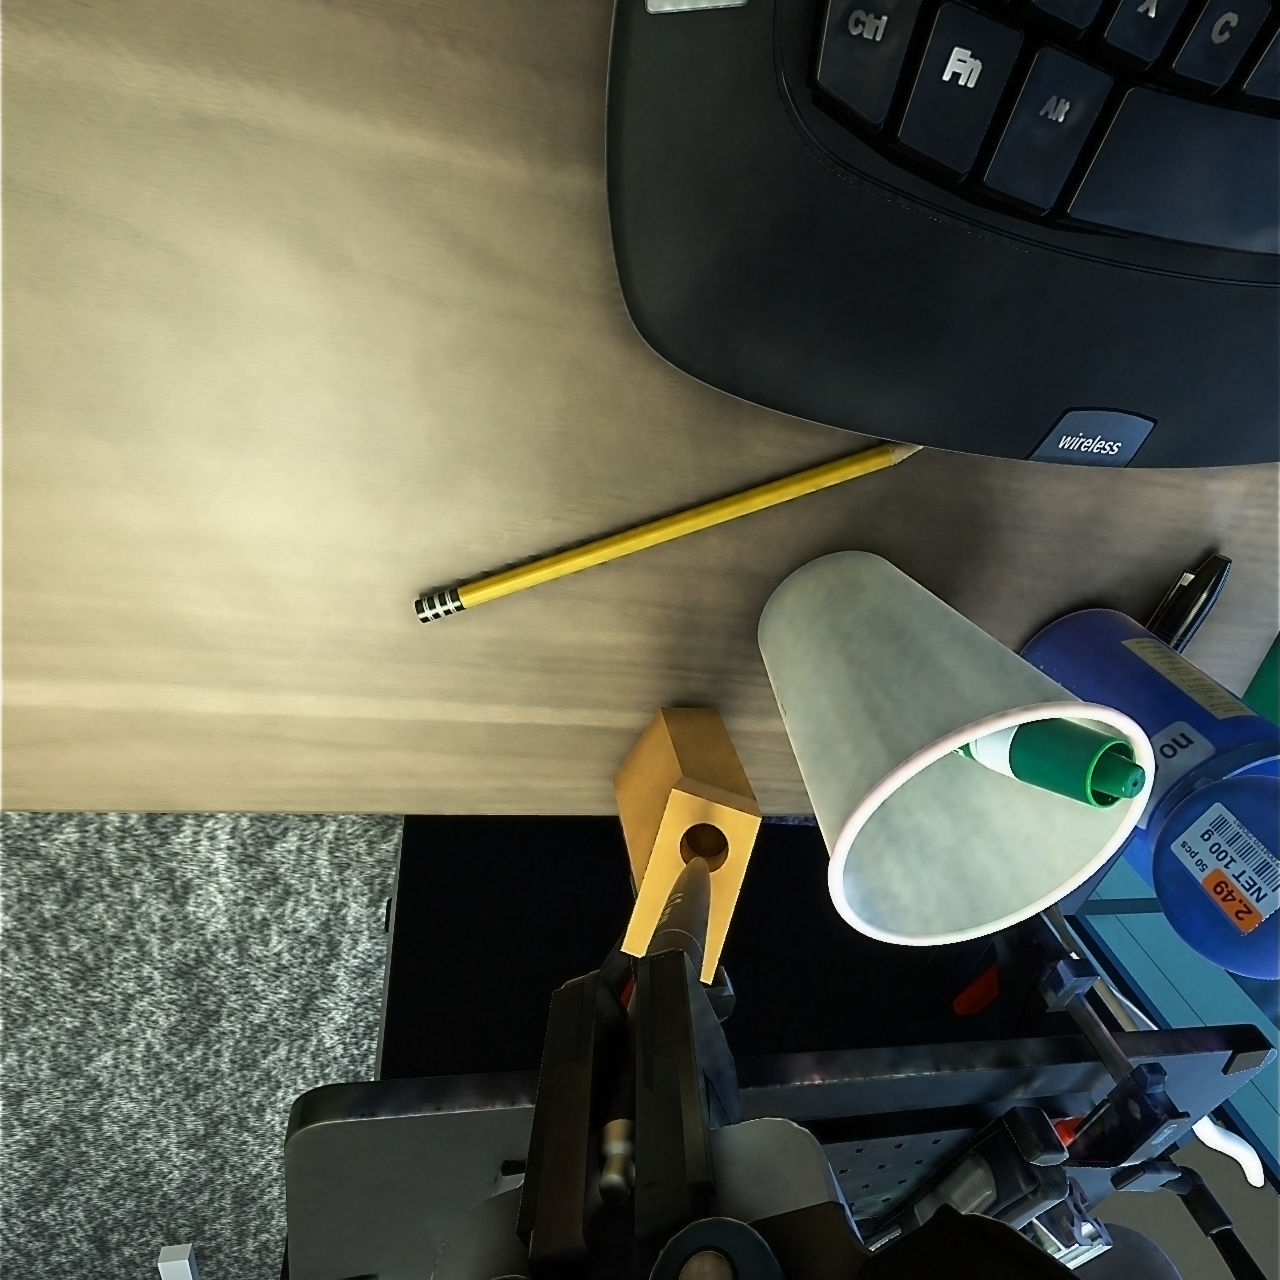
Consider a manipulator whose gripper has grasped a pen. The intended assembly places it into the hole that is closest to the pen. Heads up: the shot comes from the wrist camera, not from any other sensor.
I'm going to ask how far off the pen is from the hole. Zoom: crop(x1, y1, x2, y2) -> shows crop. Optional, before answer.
crop(630, 780, 770, 920)
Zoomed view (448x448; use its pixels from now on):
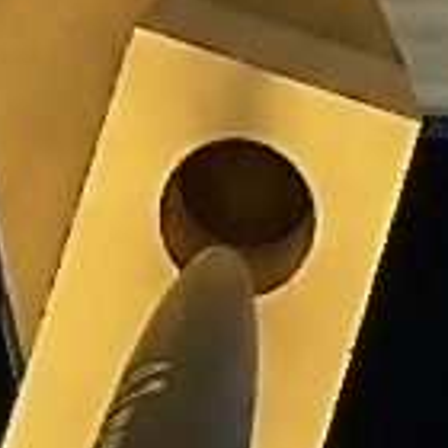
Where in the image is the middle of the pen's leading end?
(219, 276)
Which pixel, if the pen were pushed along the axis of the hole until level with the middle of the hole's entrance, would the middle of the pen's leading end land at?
(220, 273)
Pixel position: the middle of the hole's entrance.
(237, 218)
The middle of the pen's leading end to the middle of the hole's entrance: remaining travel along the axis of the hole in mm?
Can't tell exactly when looking along the axis: about 0 to 21 mm. A look from the side would settle it.
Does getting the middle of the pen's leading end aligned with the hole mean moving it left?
no
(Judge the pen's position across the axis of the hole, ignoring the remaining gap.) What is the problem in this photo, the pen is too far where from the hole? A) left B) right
A
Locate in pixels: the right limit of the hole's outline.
(316, 219)
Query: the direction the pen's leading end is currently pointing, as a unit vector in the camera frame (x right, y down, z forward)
[0.14, 0.05, 0.99]
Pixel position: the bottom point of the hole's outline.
(237, 299)
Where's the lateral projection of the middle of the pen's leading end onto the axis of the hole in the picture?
(236, 220)
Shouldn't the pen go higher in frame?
Yes
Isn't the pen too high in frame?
No
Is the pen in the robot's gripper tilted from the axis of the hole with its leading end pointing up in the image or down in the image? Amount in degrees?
up, 3°
